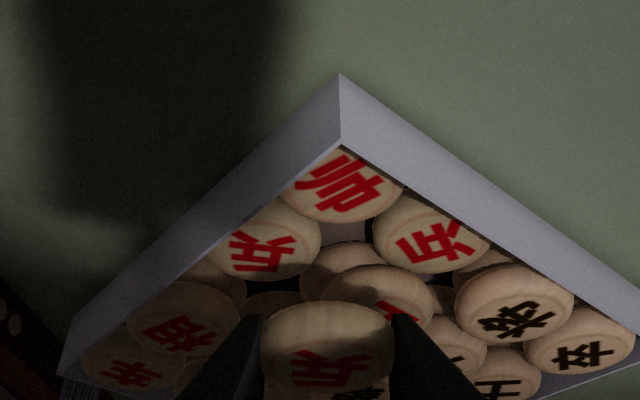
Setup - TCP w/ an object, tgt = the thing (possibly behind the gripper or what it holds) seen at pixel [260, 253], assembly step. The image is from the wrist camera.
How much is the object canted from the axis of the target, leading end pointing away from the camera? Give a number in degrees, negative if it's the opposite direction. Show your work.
Leading end at (326,330)
10 mm back along its center line: (327,380)
If it were straight, that would be at (327,379)
The difference has a component of 0.1 px farther from the camera
At about 2.44 px/mm, that's 0.1 / 2.44 = 0.0 mm
Its back end leans asin(0.0 / 10) = 0° that way
Final answer: 0
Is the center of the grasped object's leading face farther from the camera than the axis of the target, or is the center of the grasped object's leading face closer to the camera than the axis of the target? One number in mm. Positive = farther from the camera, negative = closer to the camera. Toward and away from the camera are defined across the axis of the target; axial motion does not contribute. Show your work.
Leading end at (326,330), target at (260,253)
Gap along the axis ≈ 21.0 mm
Pushed straight on, it lands at (325,243)
Its miss has a component of 12.2 px closer to the camera
Scale that way ≈ 2.77 px/mm
Offset = 12.2 / 2.77 = 4.4 mm
Final answer: -4.4
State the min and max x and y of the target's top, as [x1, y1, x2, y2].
[203, 217, 316, 284]
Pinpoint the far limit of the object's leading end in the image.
(322,360)
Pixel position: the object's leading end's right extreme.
(392,331)
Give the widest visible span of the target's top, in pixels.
113 px
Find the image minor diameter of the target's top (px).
67 px
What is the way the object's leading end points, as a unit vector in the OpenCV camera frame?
[-0.01, -0.75, 0.66]
